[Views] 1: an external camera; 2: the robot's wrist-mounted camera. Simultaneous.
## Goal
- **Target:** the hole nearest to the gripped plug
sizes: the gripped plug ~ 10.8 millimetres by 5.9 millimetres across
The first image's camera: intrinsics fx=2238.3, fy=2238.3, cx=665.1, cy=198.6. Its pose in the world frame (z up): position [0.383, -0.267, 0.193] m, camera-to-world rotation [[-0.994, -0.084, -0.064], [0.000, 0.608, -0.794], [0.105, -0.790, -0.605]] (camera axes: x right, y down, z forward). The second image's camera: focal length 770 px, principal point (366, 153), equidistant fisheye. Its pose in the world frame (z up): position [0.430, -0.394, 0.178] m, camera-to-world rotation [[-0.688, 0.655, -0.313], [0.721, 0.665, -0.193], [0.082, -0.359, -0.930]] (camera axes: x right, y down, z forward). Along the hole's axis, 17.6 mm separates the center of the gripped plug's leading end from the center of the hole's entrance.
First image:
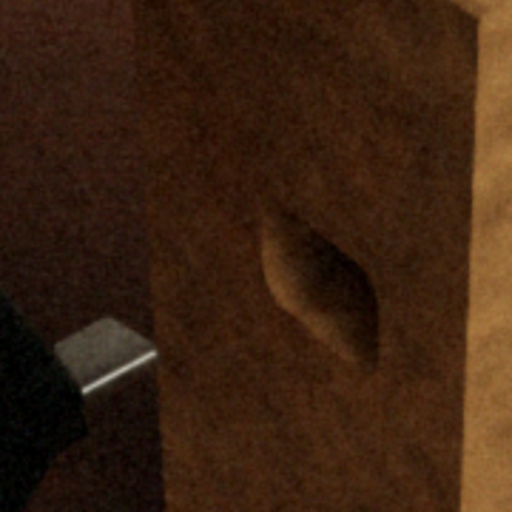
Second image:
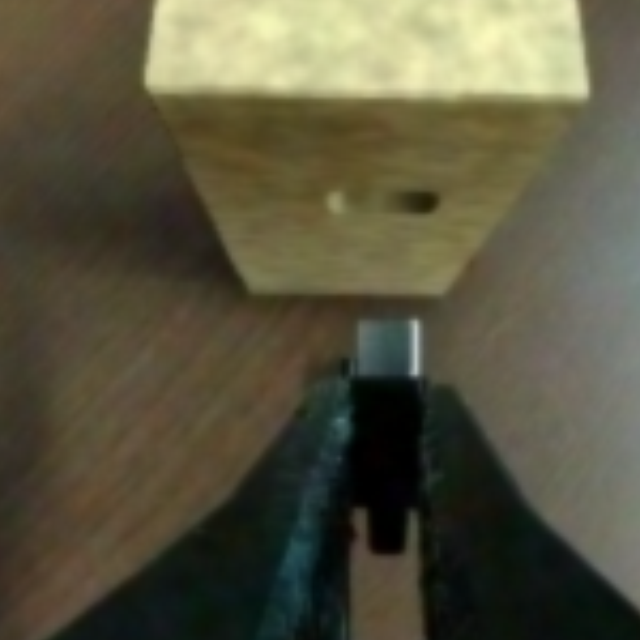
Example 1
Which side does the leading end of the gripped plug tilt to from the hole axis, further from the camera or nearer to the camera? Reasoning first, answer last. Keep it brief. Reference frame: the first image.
Leading end at (135, 340)
10 mm back along its center line: (20, 403)
If it were straight, that would be at (18, 393)
The difference has a component of 3.1 px further from the camera
At about 4.74 px/mm, that's 3.1 / 4.74 = 0.7 mm
Its back end leans asin(0.7 / 10) = 4° that way, so its leading end points nearer to the camera
=> Nearer

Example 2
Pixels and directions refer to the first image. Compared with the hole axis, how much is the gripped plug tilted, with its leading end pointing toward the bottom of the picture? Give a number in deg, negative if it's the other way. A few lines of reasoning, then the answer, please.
Leading end at (135, 340)
10 mm back along its center line: (20, 403)
If it were straight, that would be at (18, 393)
The difference has a component of 9.6 px toward the bottom of the picture
At about 13.49 px/mm, that's 9.6 / 13.49 = 0.7 mm
Its back end leans asin(0.7 / 10) = 4° that way, so its leading end points toward the top of the picture
=> -4

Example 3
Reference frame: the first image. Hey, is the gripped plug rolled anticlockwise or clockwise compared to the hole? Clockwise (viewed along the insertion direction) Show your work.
Across its leading end, its midline runs from (130, 327) to (139, 353)
Matched to the hole, that would run from (132, 328) to (137, 352)
So it's rolled about 15° anticlockwise
=> Anticlockwise

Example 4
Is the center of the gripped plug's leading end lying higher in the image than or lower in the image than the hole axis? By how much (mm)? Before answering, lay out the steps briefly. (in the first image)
Leading end at (135, 340), hole at (319, 286)
Gap along the axis ≈ 17.6 mm
Pushed straight in, it lands at (321, 255)
Its miss has a component of 27.2 px toward the top of the picture
Scale that way ≈ 12.23 px/mm
Offset = 27.2 / 12.23 = 2.2 mm
=> Higher, 2.2 mm

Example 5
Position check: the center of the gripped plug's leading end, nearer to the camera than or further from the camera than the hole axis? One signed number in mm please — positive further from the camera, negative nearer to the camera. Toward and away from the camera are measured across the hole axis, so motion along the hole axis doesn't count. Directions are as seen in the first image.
-2.7

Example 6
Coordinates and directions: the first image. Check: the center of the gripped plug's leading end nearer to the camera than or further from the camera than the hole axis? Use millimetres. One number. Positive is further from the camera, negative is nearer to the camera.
-2.7
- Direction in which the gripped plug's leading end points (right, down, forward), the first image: [0.73, -0.43, 0.53]
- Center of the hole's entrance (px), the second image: (383, 203)
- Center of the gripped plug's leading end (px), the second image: (388, 320)
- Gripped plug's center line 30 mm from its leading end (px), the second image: (387, 541)
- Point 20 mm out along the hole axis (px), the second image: (383, 341)
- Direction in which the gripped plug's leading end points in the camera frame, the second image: [0.01, -0.96, 0.27]
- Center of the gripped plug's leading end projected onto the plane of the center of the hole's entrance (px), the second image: (388, 195)
